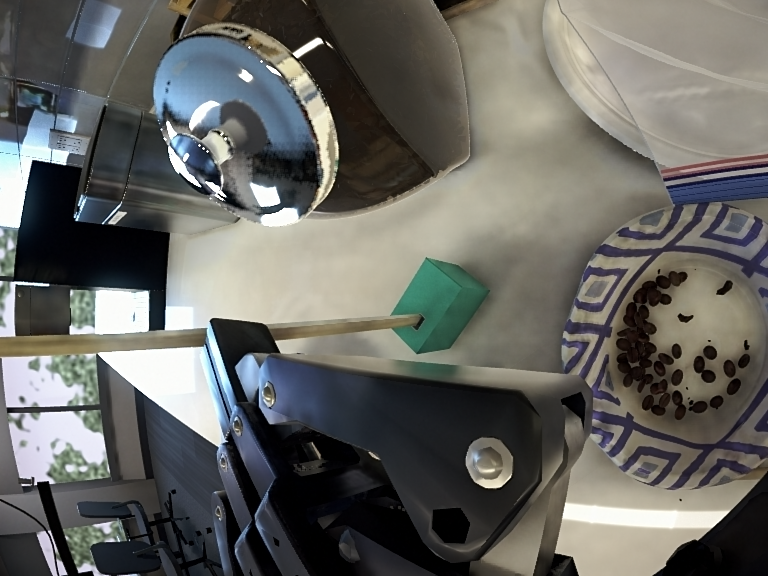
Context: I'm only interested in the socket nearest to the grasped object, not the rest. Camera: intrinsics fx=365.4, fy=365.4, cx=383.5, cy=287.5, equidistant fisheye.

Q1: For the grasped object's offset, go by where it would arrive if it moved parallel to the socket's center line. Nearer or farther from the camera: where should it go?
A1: farther

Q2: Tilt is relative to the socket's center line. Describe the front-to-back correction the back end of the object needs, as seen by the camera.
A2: Leaning away from the camera

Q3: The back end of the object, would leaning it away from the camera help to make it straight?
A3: Yes

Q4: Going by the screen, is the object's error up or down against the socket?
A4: The error is up on the screen.

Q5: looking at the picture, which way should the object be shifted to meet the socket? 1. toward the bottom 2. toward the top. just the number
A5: 1

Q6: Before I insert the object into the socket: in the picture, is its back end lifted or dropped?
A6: Dropped

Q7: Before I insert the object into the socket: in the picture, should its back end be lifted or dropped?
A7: Lifted
